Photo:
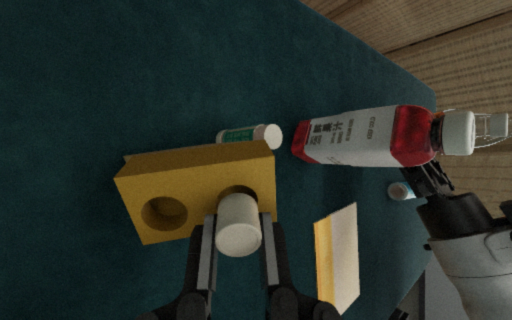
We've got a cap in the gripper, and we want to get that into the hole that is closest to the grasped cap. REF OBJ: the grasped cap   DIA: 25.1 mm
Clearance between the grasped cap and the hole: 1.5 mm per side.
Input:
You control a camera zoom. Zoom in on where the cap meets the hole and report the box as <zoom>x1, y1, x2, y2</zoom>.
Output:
<zoom>200, 160, 300, 260</zoom>
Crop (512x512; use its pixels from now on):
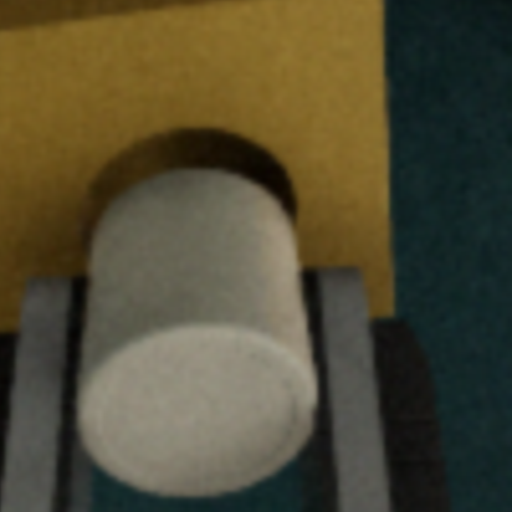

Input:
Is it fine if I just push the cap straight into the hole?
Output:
No. Swing the cap's back end 4° to the right, pivoting on its leading end. Then push it straight in.

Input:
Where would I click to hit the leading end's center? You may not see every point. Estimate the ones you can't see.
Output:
[193, 249]

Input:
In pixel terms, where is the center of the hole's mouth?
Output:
[189, 219]

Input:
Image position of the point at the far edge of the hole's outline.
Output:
[200, 303]

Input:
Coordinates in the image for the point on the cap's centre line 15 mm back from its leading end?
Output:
[195, 339]

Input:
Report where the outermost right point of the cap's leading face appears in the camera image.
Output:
[293, 238]

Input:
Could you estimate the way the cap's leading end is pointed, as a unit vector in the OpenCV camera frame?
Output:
[-0.10, -0.46, 0.88]

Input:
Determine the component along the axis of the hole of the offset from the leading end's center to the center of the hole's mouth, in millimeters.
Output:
6.2

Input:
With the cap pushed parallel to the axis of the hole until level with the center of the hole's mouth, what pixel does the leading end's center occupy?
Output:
[189, 219]

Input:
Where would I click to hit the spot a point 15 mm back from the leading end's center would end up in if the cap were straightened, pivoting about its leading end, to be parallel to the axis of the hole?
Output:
[205, 336]

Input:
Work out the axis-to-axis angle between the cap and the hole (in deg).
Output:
4
